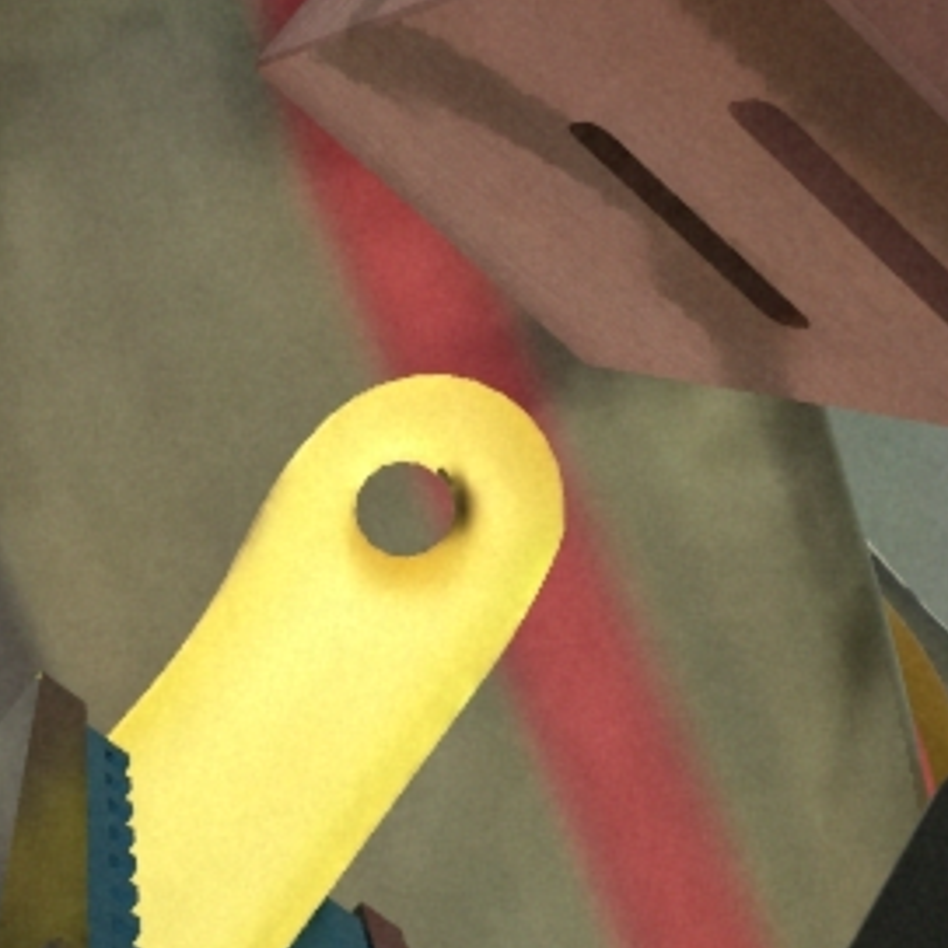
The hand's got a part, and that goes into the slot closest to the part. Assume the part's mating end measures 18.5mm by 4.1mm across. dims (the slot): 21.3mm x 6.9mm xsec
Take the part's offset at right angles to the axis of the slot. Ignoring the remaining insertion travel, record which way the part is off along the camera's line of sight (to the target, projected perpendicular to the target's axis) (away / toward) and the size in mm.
Toward, 1.6 mm

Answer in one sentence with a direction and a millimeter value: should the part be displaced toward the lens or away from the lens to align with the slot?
It should be displaced 1.6 mm away from the lens.

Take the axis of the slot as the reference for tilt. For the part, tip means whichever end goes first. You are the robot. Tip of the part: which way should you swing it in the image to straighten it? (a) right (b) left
a

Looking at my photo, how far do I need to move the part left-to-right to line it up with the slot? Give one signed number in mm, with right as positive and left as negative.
+2.3 mm

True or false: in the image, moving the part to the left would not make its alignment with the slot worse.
False

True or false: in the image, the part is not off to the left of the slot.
False
